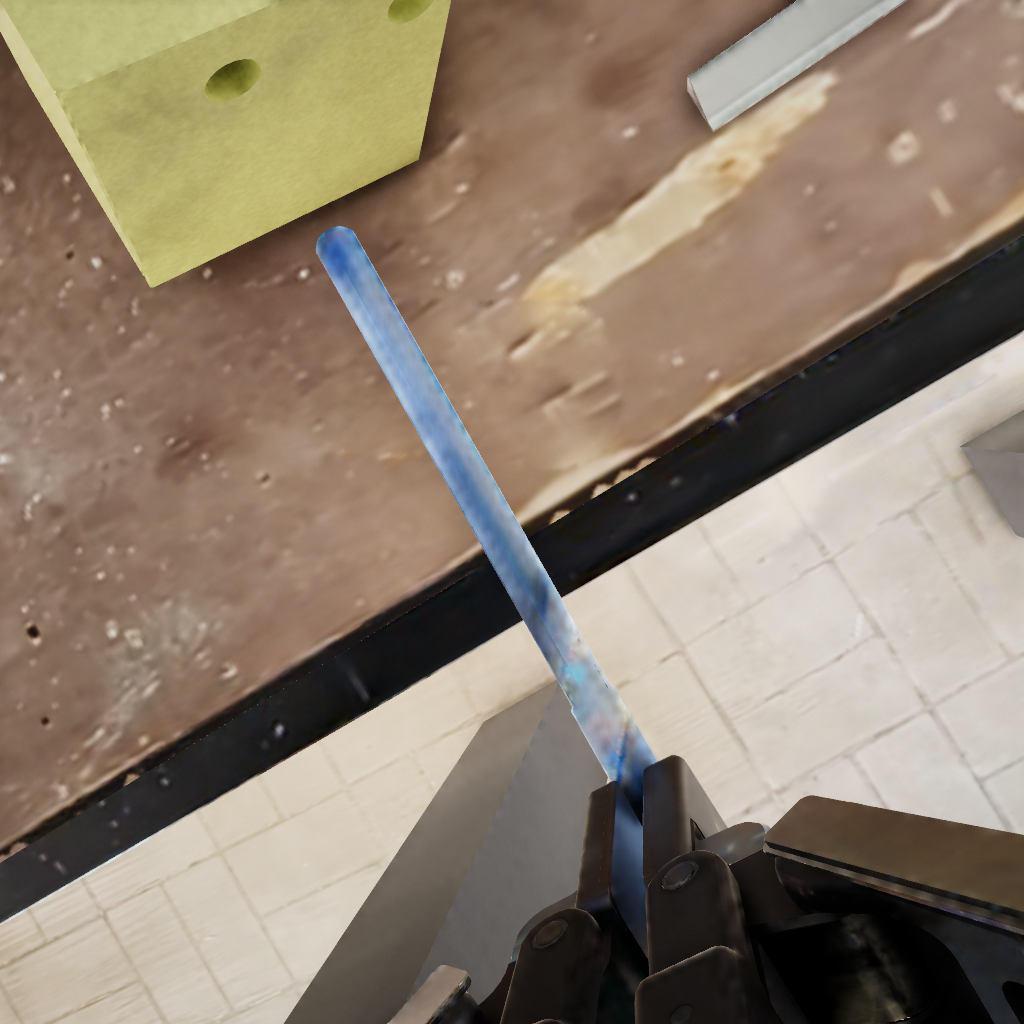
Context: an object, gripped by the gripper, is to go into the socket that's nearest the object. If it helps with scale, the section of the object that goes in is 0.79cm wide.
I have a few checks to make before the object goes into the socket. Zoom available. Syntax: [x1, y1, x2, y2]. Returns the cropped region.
[90, 0, 520, 430]
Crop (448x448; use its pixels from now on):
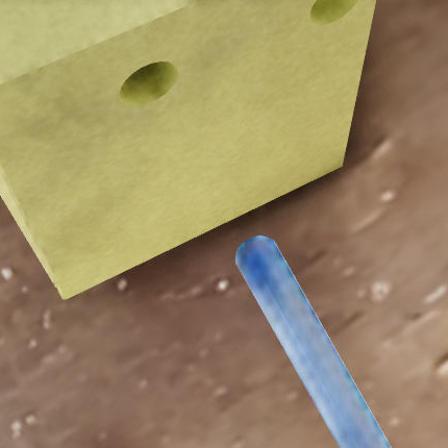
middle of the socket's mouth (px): (149, 84)
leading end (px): (251, 245)
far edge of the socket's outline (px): (158, 99)
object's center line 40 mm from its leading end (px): (360, 438)
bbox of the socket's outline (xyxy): [119, 61, 178, 106]
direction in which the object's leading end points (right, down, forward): [-0.49, -0.87, 0.06]
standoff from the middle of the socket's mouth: 32.2 mm
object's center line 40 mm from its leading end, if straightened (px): (366, 437)
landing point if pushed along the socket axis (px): (158, 91)
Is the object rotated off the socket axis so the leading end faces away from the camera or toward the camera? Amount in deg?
away, 3°
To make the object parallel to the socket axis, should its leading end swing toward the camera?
yes
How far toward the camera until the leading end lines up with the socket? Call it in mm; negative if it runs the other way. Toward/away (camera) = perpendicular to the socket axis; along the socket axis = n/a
+3.5
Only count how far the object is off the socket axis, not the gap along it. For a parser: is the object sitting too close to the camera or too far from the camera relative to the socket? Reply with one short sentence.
It is too far from the camera.
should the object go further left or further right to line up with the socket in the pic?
further left
